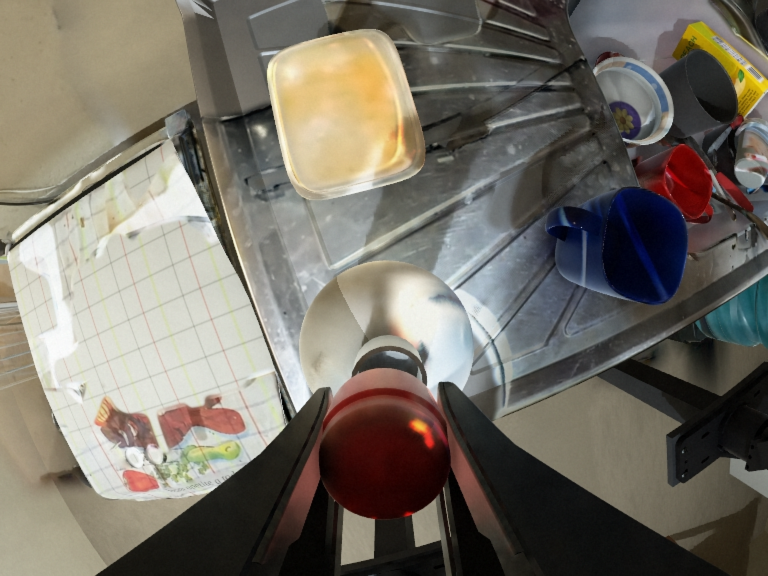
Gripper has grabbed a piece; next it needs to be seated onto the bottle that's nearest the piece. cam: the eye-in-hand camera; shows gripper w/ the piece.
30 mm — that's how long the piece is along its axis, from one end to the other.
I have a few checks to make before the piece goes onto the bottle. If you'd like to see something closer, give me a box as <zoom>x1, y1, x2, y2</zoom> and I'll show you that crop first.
<zoom>270, 320, 470, 520</zoom>
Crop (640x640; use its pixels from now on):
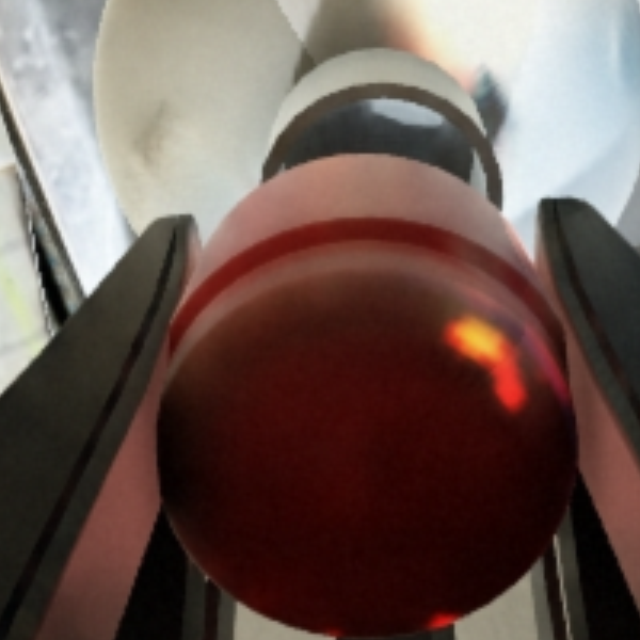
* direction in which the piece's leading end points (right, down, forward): [-0.01, 0.01, 1.00]
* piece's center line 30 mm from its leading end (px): (367, 480)
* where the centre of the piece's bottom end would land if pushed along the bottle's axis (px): (363, 253)
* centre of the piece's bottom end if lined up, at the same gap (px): (385, 258)

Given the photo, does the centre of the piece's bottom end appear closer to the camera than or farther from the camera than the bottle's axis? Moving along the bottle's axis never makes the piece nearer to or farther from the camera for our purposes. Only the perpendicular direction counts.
farther

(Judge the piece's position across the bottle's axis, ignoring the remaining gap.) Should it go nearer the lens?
Yes
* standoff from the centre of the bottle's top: 15.0 mm
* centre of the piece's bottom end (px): (364, 317)
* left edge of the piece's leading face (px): (192, 321)
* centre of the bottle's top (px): (381, 201)
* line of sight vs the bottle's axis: 18°

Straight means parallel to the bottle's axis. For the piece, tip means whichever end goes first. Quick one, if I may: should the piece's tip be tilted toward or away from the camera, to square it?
Toward
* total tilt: 4°
